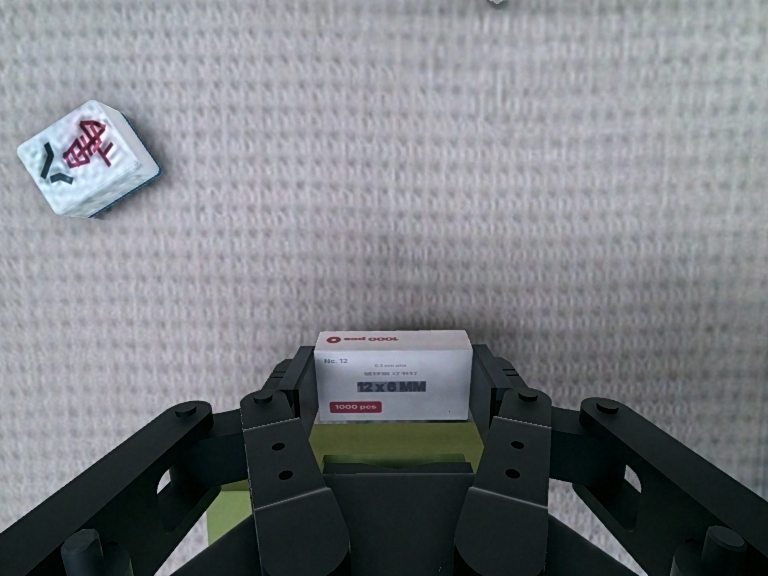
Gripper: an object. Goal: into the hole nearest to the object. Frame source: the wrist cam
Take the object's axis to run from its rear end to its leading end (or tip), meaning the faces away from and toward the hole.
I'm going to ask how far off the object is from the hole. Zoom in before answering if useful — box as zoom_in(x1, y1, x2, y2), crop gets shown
zoom_in(210, 256, 530, 576)
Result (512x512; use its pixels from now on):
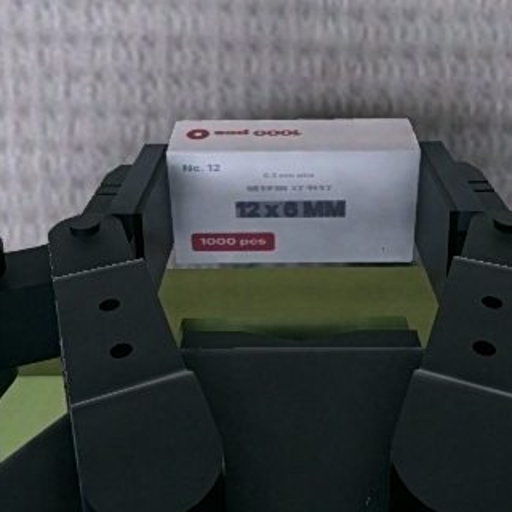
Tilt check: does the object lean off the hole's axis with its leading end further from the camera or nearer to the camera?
Further
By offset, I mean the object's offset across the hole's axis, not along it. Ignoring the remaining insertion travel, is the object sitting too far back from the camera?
No.
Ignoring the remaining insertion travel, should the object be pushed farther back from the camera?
Yes.
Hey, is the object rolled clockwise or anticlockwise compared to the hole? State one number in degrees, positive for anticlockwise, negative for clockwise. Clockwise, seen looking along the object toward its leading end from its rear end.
0
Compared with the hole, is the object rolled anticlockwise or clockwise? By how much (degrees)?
0°
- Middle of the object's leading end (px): (293, 243)
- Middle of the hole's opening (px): (294, 337)
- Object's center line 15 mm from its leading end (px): (293, 190)
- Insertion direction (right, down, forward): [0.01, 0.99, 0.11]
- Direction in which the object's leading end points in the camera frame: [0.01, 0.93, 0.37]
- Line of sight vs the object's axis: 52°
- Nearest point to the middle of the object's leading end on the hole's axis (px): (293, 234)
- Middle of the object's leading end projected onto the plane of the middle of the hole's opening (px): (294, 349)
